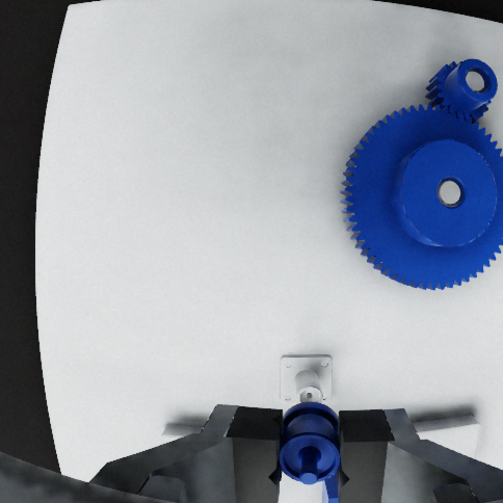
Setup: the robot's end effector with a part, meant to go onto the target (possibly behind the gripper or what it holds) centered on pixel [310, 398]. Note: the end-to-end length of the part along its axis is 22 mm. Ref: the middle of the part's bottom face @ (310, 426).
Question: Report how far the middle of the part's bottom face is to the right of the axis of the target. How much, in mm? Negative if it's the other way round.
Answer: -1

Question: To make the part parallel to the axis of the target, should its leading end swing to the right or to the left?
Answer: left

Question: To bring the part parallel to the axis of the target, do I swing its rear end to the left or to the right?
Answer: right

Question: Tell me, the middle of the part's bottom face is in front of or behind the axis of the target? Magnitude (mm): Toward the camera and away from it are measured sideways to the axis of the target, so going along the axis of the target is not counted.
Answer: 4 mm in front

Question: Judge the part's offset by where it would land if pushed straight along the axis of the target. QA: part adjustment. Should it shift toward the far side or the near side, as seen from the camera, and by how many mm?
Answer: Far side, 4 mm
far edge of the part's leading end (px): (315, 451)
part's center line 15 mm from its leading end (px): (309, 459)
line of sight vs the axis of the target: 24°
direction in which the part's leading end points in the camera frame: [0.00, 0.03, 1.00]

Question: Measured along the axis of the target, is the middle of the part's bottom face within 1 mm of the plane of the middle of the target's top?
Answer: no
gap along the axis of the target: 26 mm
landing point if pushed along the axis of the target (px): (302, 387)
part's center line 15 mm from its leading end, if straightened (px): (316, 458)
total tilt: 6°
